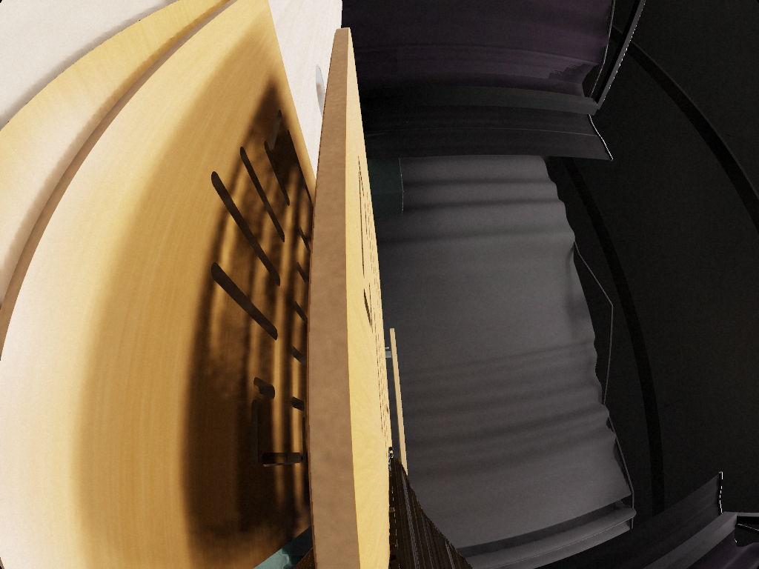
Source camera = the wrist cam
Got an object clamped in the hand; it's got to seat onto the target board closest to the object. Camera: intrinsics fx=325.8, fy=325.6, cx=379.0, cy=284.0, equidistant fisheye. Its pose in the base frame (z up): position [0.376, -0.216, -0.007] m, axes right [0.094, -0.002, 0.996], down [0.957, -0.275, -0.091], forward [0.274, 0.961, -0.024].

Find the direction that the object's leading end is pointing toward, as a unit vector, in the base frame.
[-0.01, 0.00, -1.00]

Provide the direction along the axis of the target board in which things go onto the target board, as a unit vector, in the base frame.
[0.00, 0.00, -1.00]

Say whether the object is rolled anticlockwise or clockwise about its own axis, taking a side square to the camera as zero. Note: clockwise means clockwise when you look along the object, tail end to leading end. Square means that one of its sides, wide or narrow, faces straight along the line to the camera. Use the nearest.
clockwise

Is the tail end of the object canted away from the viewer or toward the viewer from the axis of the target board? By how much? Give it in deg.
0 deg

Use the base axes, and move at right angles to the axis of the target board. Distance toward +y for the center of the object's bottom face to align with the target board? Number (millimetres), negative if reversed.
-11.7

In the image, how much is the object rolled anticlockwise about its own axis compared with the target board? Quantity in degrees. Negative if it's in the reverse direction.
0

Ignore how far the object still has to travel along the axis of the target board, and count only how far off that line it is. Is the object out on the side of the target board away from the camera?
Yes

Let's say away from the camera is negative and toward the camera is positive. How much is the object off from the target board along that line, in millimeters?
-15.5 mm

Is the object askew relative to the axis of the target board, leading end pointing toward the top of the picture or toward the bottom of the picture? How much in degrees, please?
0 deg

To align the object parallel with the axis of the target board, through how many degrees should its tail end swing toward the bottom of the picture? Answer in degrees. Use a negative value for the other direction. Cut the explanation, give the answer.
0

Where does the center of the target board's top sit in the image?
(288, 288)

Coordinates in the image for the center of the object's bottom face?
(364, 312)

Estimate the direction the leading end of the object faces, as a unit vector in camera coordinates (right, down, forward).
[-1.00, 0.09, 0.02]

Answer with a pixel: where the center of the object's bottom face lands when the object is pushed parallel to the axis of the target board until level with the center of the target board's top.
(304, 317)
